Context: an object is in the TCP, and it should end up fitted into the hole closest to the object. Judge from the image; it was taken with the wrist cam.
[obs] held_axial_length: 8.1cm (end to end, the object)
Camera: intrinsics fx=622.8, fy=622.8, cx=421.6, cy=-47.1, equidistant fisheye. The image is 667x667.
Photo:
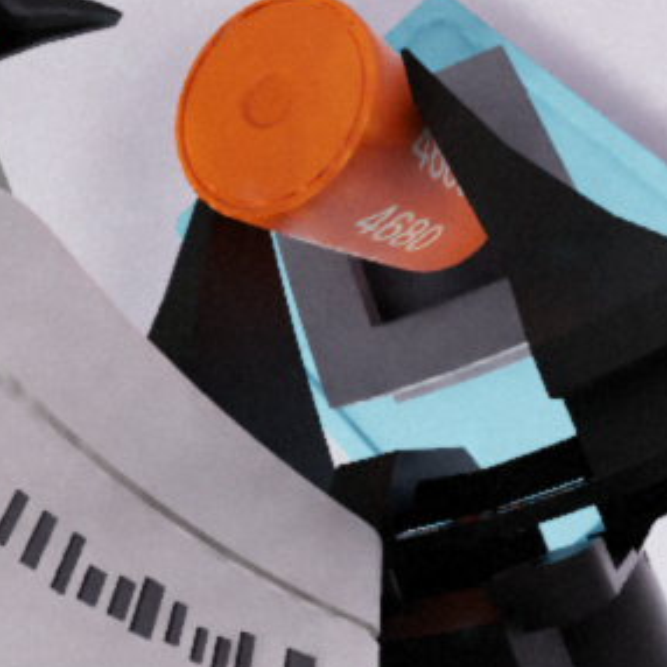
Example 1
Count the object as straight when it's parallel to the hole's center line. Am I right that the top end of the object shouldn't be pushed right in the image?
No
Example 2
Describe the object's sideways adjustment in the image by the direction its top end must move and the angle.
Right, 12°
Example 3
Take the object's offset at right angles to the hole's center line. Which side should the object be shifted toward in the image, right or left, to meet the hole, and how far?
Left, 2 mm
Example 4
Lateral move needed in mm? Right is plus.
-2 mm
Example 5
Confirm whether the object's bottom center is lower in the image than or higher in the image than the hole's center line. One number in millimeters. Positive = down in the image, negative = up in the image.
-7
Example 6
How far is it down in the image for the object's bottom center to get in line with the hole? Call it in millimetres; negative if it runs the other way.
7
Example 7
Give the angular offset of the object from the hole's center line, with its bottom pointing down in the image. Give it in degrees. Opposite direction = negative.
-1
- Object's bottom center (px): (427, 193)
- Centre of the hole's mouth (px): (422, 221)
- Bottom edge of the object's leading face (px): (428, 271)
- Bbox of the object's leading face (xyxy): [356, 119, 504, 271]
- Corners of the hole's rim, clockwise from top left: (320, 177), (468, 117), (535, 264), (371, 328)
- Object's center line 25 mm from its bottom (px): (391, 173)
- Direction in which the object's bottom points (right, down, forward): [0.38, 0.54, 0.76]
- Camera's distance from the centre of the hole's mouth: 18.8 cm
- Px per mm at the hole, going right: 3.4
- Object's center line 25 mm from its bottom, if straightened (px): (410, 170)
